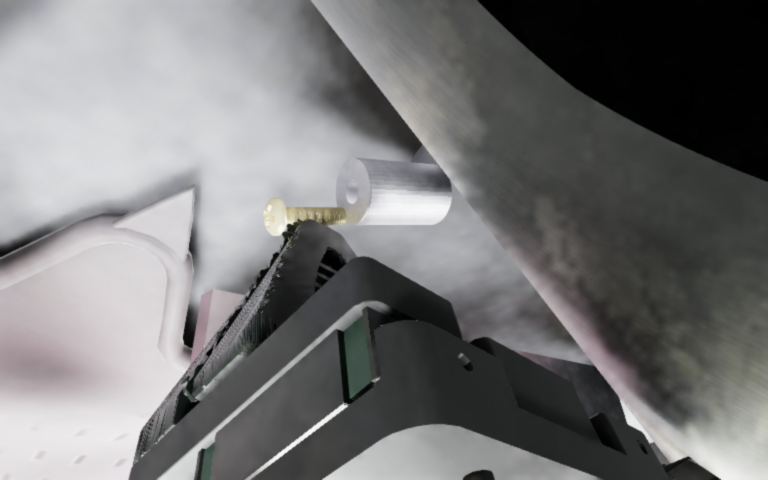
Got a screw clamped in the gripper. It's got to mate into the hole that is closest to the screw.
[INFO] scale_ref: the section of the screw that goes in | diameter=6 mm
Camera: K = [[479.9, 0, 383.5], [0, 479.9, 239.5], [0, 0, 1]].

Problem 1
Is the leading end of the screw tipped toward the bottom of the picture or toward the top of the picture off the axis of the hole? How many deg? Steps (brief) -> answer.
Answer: Leading end at (341, 215)
20 mm back along its center line: (290, 216)
If it were straight, that would be at (286, 215)
The difference has a component of 0.6 px toward the bottom of the picture
At about 3.15 px/mm, that's 0.6 / 3.15 = 0.2 mm
Its tail end leans asin(0.2 / 20) = 1° that way, so its leading end points toward the top of the picture
Final answer: Up, 1 degree
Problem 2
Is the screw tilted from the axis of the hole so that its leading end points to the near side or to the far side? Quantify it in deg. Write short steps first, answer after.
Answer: If it were straight, the screw would be seen about 60° from end-on
It's seen about 54° from end-on
Its tail end leans 60 - 54 = 6° to the near side, so its leading end points to the far side
Final answer: Far side, 6 degrees
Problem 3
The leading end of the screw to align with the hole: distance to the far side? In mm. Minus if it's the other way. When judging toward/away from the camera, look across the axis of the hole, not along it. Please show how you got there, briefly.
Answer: Leading end at (341, 215), hole at (351, 191)
Gap along the axis ≈ 0.4 mm
Pushed straight in, it lands at (342, 215)
Its miss has a component of 9.3 px to the far side
Scale that way ≈ 1.51 px/mm
Offset = 9.3 / 1.51 = 6.2 mm
Final answer: -6.2
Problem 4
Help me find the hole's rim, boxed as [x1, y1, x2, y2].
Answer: [345, 179, 358, 203]
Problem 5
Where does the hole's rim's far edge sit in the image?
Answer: (345, 191)
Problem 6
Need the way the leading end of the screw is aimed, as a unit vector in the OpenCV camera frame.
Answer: [0.75, -0.04, 0.66]
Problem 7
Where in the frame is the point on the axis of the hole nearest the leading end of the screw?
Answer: (350, 191)
